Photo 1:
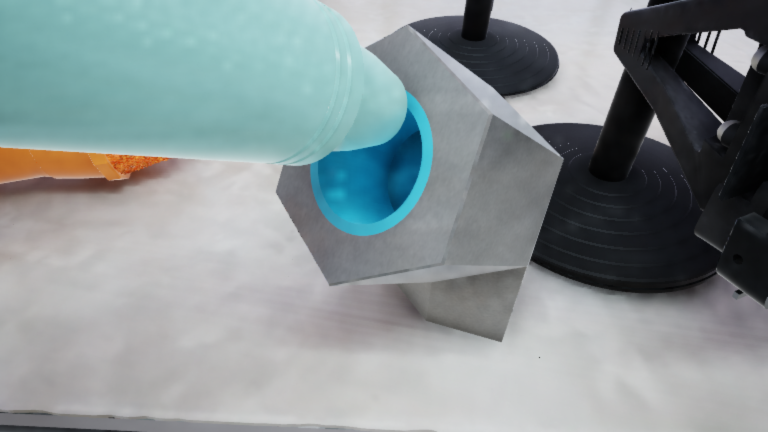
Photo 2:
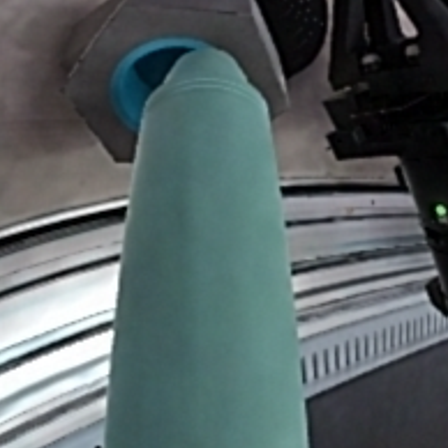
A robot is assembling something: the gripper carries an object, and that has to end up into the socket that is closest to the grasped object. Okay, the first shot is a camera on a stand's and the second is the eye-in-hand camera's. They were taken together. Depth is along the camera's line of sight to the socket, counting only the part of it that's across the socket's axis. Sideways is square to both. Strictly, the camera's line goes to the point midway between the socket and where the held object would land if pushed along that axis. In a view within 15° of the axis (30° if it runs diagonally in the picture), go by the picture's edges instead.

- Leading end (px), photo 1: x=378, y=108
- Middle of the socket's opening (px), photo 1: x=366, y=158
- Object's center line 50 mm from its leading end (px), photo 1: x=188, y=54
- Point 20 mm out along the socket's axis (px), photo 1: x=306, y=141
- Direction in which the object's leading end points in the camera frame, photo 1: [0.54, -0.03, 0.84]
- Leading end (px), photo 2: x=206, y=70
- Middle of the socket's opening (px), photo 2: x=175, y=92
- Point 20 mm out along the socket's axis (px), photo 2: x=170, y=120
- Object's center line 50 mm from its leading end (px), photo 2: x=204, y=175
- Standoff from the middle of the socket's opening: 0.0030 m
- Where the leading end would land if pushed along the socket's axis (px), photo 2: x=206, y=67
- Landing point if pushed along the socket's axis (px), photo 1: x=385, y=112
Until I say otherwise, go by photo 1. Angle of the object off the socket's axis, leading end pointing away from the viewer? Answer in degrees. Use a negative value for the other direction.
6
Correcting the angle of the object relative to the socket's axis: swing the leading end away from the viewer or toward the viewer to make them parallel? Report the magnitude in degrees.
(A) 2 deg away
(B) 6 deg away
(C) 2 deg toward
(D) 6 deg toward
D
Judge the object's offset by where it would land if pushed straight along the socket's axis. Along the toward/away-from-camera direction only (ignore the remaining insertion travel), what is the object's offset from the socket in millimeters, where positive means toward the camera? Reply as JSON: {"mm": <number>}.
{"mm": 0.8}
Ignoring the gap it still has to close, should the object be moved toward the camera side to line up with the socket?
No
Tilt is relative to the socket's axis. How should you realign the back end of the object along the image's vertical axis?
Tilt it up
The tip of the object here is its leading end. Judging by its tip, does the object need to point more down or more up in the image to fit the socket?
down
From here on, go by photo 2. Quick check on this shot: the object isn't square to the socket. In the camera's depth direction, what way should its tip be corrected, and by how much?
Away from the camera, 7°
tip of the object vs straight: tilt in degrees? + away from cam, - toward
-7°
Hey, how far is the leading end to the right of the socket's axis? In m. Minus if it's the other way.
0.0074
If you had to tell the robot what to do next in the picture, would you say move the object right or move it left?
I'd say move it left.
